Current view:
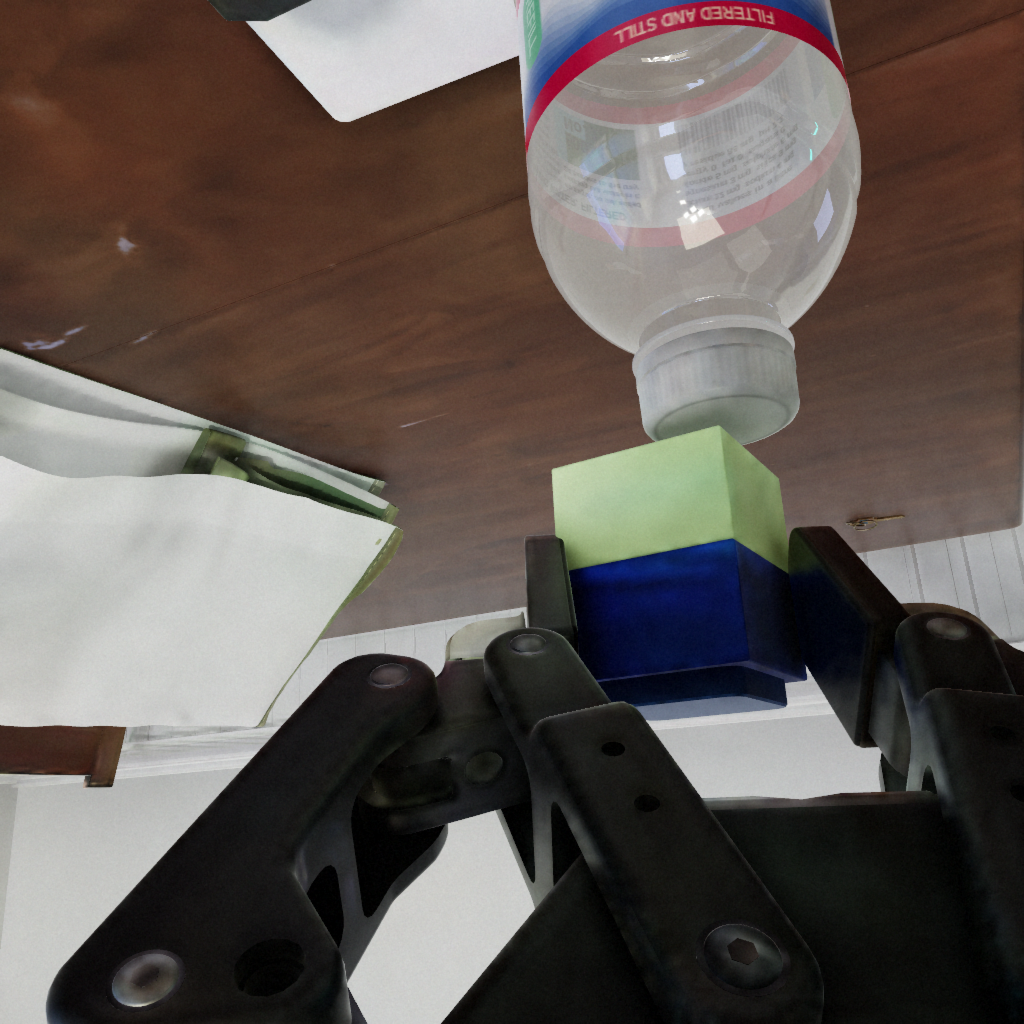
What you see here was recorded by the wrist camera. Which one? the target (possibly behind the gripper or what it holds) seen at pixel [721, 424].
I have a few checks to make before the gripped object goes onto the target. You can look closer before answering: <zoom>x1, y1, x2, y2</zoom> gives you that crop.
<zoom>320, 260, 890, 830</zoom>
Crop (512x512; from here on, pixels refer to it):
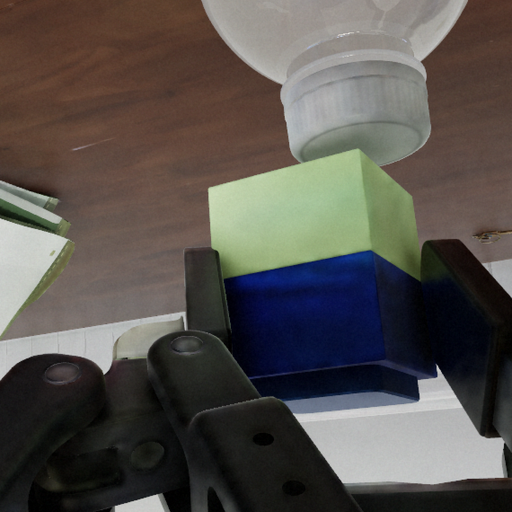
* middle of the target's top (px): (360, 147)
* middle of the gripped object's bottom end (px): (312, 191)
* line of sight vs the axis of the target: 68 deg
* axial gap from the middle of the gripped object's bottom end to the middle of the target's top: 6 mm
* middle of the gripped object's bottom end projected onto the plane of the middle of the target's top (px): (309, 164)
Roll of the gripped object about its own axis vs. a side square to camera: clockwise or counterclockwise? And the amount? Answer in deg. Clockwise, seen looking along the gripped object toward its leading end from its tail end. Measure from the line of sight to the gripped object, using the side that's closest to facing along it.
counterclockwise, 21 deg
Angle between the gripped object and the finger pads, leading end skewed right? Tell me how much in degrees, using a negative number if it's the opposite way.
0
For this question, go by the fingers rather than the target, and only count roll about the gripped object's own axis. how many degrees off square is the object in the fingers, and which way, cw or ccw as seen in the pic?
32° ccw
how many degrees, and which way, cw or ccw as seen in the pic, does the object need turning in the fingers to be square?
32° cw
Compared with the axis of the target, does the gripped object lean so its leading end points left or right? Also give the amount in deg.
right, 1 deg
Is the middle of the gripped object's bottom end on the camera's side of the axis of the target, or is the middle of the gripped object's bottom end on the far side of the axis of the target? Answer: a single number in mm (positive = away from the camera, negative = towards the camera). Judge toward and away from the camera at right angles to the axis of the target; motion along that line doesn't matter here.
5
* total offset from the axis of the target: 12 mm
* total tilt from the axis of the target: 1 deg
